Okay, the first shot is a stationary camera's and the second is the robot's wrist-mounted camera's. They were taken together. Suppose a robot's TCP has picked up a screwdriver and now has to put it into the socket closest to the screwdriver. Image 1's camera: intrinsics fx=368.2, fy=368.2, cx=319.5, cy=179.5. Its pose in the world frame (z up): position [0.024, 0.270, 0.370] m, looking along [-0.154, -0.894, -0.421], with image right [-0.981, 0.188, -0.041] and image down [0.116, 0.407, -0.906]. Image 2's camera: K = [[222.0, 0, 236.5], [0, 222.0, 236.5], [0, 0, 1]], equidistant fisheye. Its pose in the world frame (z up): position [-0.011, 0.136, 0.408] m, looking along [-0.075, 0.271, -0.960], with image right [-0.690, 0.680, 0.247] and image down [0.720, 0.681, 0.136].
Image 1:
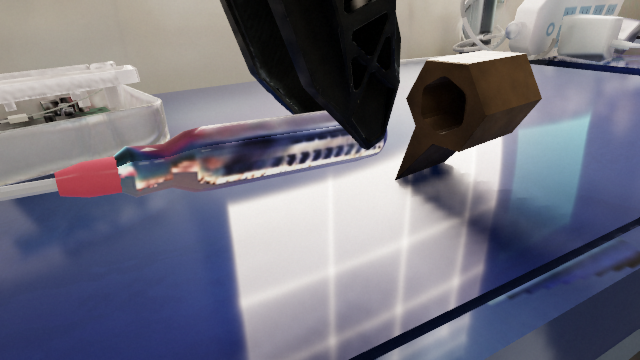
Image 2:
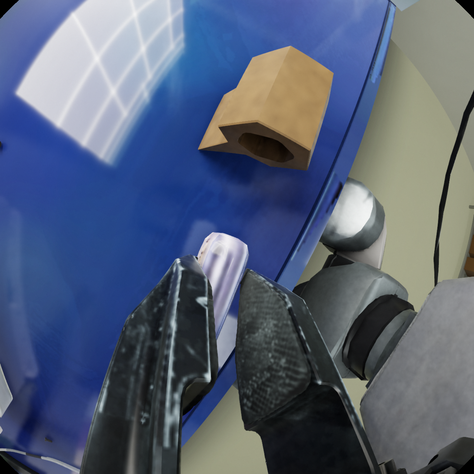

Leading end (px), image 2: [230, 236]
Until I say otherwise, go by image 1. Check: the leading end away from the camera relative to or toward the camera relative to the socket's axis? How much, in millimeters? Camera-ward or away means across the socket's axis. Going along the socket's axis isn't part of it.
0.5 mm away
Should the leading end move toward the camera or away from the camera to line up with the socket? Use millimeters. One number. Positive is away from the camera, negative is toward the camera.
-0.5
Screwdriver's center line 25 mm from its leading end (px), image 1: [313, 141]
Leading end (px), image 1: [376, 130]
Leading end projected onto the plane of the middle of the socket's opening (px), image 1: [442, 112]
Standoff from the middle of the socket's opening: 33.7 mm
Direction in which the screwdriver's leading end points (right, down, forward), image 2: [0.35, -0.94, 0.03]
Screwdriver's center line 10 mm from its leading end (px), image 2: [221, 262]
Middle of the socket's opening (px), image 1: [441, 105]
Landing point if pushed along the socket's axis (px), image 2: [263, 150]
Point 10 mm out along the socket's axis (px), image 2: [255, 173]
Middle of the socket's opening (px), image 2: [265, 148]
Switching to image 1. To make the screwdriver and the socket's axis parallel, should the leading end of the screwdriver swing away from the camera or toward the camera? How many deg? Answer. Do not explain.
1° toward
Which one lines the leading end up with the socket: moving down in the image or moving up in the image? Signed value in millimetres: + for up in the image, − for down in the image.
2.6
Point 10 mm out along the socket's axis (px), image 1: [423, 110]
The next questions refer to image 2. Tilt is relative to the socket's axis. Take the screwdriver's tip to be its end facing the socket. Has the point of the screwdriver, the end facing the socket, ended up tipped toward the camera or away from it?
Away from it
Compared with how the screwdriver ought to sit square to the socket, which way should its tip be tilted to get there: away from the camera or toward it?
Toward it
